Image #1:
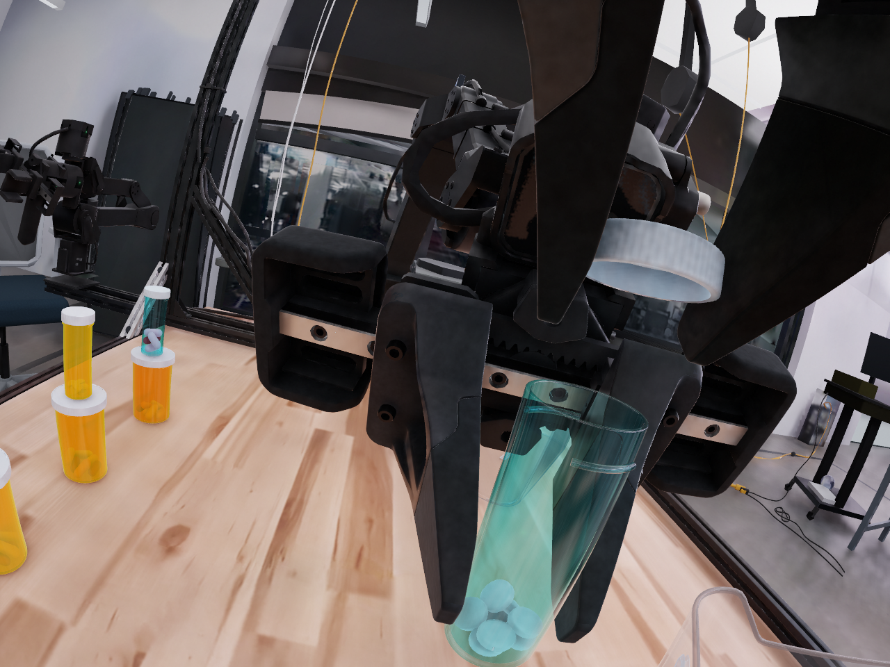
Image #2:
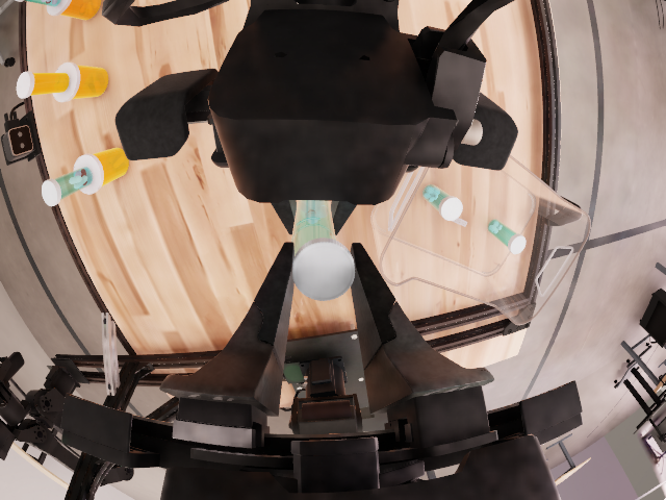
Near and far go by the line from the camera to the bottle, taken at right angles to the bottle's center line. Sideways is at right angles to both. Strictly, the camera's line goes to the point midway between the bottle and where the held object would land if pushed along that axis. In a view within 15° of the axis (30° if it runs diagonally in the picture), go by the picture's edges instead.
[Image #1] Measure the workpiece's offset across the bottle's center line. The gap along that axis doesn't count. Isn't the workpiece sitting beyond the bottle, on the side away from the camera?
Yes

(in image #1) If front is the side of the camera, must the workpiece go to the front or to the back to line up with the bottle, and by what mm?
To the front, 1.8 mm.

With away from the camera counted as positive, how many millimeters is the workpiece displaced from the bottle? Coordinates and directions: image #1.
1.8 mm

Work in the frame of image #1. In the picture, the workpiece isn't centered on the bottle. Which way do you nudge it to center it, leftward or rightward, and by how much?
Leftward, 3.3 mm

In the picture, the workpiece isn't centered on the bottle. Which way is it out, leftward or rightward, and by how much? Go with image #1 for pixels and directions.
Rightward, 3.3 mm

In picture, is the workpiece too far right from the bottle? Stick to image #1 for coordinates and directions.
Yes

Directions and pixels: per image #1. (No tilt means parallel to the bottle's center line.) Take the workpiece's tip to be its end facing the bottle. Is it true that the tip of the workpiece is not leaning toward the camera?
No

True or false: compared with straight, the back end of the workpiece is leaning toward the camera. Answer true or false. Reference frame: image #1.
false

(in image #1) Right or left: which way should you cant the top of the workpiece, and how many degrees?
Right, 4 degrees

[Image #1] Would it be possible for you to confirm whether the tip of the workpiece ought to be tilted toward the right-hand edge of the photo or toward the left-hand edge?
It ought to be tilted toward the left-hand edge.

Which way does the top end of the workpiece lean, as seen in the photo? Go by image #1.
Left
